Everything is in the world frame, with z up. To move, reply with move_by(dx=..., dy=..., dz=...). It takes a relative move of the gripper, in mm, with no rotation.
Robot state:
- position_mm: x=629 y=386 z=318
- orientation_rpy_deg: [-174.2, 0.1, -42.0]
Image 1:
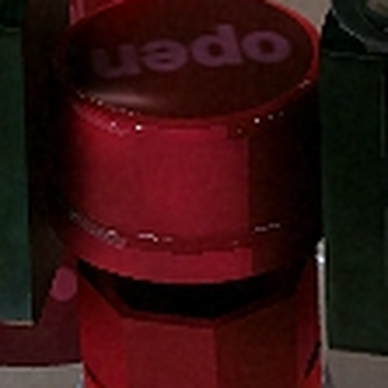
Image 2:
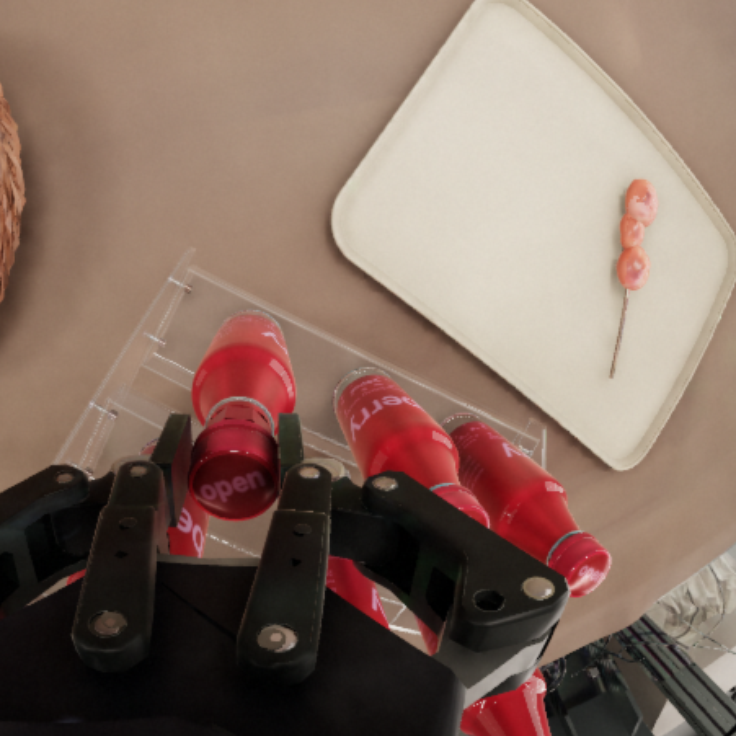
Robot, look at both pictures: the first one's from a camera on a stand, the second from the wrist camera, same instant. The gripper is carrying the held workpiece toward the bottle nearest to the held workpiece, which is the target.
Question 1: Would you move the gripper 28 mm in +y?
move_by(dx=0, dy=28, dz=0)
